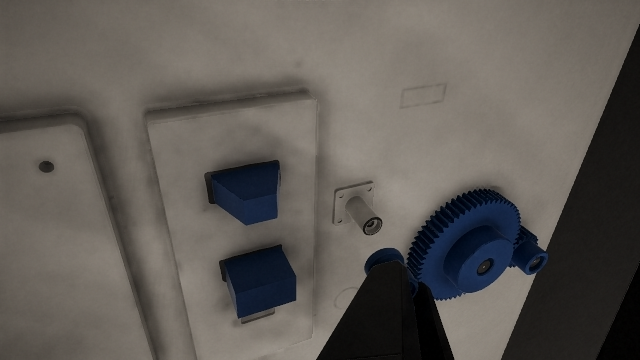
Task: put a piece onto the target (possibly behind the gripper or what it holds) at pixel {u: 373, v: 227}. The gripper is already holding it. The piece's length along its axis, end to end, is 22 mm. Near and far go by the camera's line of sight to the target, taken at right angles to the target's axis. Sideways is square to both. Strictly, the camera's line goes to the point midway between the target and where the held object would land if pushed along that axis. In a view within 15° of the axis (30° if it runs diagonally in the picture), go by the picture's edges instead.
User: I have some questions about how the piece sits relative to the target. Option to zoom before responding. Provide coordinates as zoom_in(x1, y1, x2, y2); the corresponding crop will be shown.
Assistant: zoom_in(320, 200, 420, 300)
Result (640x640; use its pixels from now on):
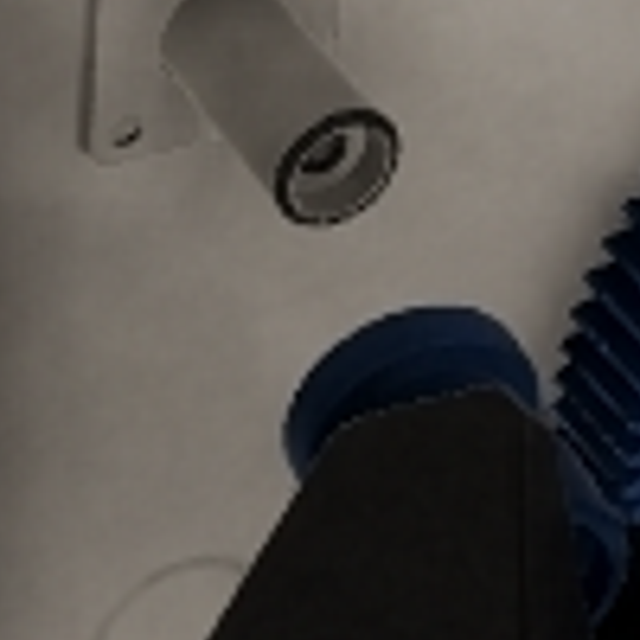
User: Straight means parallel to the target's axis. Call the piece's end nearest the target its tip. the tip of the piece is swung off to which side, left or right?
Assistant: right
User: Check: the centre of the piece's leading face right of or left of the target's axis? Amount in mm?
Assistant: 5.6 mm left
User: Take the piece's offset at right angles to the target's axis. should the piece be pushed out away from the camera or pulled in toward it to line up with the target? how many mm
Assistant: pulled in toward the camera, 1.8 mm
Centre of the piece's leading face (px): (400, 398)
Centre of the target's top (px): (341, 173)
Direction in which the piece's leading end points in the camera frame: [-0.27, -0.52, 0.81]
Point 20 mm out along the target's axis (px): (530, 392)
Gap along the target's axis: 13.7 mm
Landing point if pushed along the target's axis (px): (281, 249)
